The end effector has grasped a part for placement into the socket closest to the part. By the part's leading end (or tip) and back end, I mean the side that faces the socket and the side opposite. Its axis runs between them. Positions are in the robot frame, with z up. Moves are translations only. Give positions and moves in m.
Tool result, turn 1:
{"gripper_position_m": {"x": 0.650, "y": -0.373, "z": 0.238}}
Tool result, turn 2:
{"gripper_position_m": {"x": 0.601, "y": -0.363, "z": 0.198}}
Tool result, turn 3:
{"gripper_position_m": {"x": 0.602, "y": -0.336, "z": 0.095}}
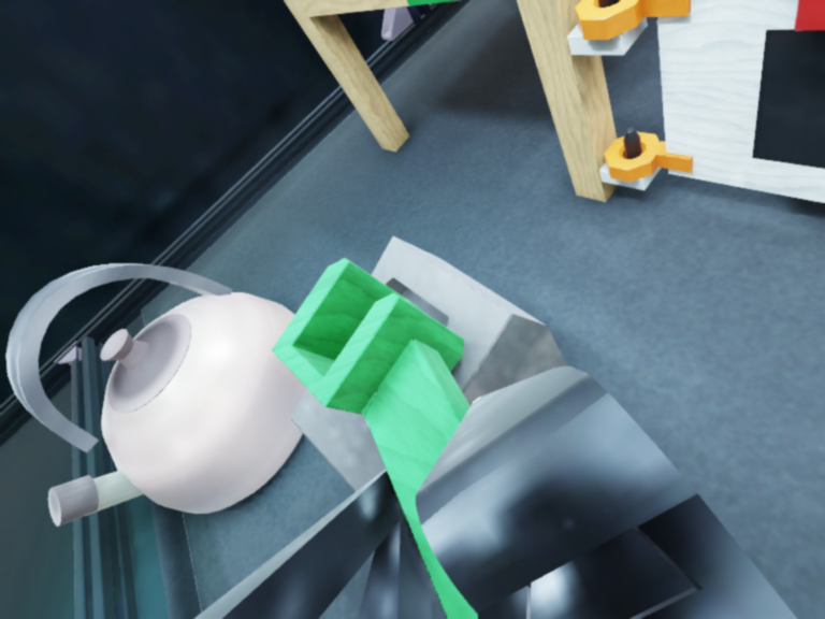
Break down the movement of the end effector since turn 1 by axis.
{"x": -0.048, "y": 0.037, "z": -0.143}
